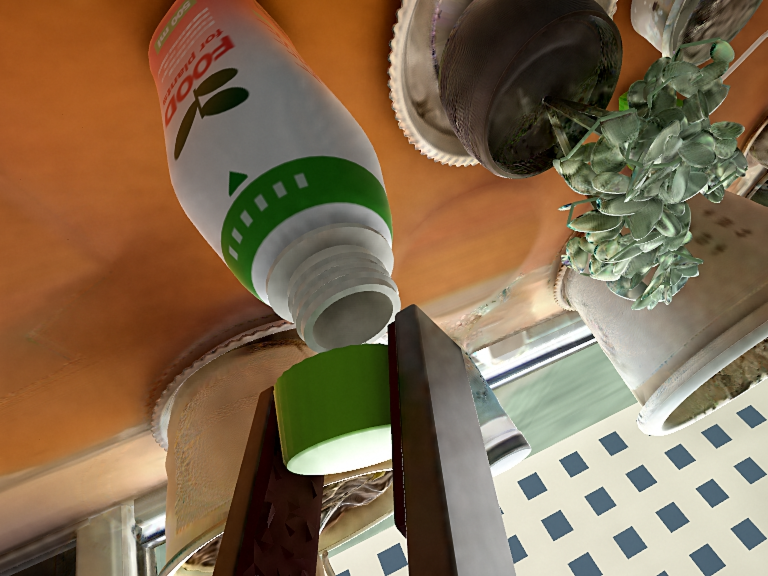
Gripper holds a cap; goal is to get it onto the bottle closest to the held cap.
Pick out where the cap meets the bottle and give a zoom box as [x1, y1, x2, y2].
[200, 230, 470, 500]
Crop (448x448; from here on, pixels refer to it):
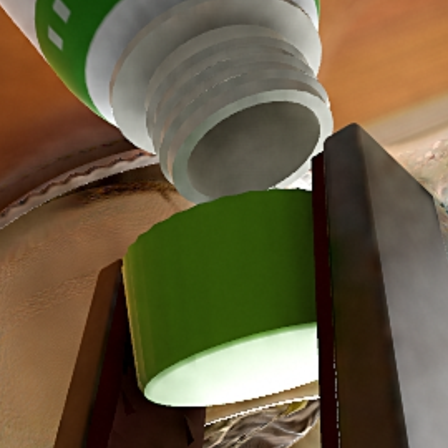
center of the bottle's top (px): (255, 152)
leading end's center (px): (241, 246)
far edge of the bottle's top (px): (272, 195)
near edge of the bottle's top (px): (234, 101)
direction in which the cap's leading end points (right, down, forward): [-0.24, -0.81, 0.54]
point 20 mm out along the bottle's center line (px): (311, 267)
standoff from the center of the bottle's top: 1.19 cm
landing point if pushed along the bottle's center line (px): (213, 179)
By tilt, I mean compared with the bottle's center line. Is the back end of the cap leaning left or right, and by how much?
Left, 11°
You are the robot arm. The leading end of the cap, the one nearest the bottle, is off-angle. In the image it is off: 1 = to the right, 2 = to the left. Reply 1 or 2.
1
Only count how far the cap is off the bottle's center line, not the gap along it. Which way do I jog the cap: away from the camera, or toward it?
toward
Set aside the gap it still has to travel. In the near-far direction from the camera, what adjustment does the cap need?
Move it nearer the camera.
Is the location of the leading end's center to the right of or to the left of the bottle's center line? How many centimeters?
left, 0.71 cm
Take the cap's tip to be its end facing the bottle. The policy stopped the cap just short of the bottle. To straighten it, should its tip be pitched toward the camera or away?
Its tip should be pitched away from the camera.
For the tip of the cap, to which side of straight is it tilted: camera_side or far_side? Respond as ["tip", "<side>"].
["tip", "camera_side"]
